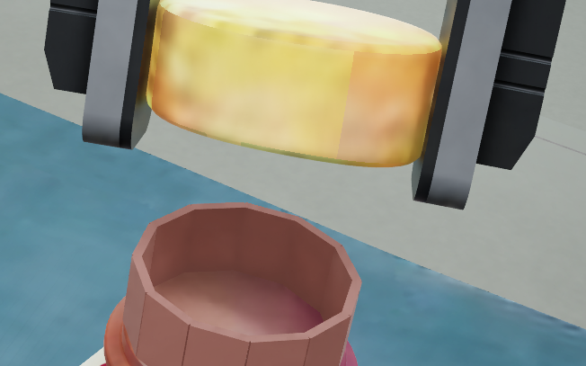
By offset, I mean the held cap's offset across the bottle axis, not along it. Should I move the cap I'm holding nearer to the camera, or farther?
I should move it nearer.
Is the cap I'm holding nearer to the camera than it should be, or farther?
It's farther than it should be.
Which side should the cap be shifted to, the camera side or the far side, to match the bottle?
The camera side, 2.0 mm.
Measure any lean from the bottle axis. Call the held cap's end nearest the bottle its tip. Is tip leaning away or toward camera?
toward
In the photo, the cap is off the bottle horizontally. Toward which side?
The right side
